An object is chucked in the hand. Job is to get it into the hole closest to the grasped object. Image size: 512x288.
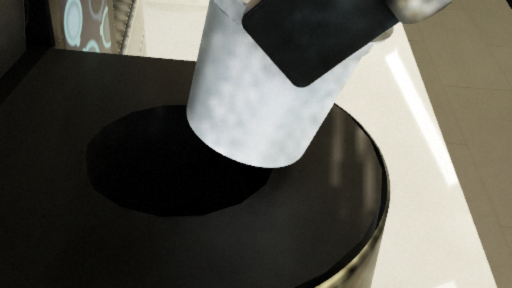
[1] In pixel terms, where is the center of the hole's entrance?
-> (181, 154)

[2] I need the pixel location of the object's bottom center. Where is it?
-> (244, 131)

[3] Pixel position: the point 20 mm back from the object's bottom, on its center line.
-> (267, 73)

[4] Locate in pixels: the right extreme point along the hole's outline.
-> (276, 154)

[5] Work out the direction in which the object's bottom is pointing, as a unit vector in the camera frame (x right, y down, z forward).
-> [-0.32, 0.78, 0.54]

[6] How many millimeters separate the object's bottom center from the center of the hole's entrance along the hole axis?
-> 7.8 mm

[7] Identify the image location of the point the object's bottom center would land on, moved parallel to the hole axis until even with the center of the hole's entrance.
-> (243, 153)

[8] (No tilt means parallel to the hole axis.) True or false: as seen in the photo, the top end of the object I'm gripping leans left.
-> False

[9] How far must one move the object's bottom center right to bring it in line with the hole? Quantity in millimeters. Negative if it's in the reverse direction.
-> -18.4

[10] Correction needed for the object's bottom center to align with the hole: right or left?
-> left

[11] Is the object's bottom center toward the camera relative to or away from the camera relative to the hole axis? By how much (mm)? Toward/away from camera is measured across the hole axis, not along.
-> away, 0.7 mm
